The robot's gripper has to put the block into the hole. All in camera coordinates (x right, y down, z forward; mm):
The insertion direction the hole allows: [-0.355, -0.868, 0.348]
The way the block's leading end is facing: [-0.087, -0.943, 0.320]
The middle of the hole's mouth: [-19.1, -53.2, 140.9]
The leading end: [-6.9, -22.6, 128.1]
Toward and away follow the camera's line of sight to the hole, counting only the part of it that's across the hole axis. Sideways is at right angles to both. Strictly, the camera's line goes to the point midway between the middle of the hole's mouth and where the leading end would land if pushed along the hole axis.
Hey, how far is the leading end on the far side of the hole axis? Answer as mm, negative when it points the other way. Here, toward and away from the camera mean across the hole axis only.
-0.5

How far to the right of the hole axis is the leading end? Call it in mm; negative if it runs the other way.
-0.3

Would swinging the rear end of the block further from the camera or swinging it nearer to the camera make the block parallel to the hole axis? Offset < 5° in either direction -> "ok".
ok

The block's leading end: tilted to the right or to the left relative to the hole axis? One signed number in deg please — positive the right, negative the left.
16
